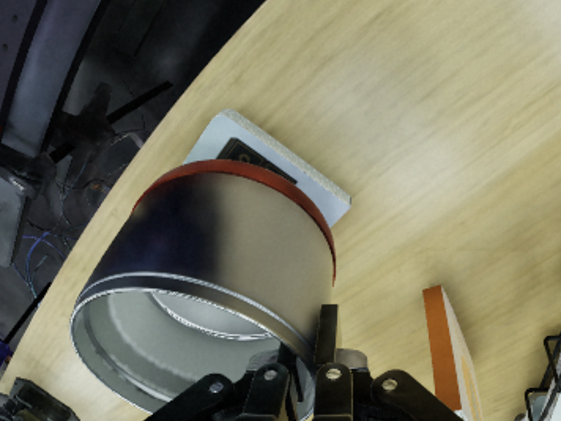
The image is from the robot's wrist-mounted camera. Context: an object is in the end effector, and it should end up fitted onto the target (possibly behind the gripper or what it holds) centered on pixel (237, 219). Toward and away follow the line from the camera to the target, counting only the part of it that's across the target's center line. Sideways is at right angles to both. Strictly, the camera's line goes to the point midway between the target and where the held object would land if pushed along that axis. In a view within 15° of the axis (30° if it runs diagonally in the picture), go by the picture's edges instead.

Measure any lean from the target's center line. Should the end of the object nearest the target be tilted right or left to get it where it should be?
right
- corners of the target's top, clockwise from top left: (218, 108), (351, 207), (253, 305), (141, 230)

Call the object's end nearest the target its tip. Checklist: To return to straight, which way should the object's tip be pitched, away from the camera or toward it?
The tip should be pitched 6° away from the camera.

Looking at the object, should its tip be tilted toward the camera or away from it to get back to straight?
away
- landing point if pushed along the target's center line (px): (241, 227)

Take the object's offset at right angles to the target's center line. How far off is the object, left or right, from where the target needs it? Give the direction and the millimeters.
5 mm right
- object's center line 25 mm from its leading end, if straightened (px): (220, 274)

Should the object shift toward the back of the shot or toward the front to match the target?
Toward the front
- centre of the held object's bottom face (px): (232, 246)
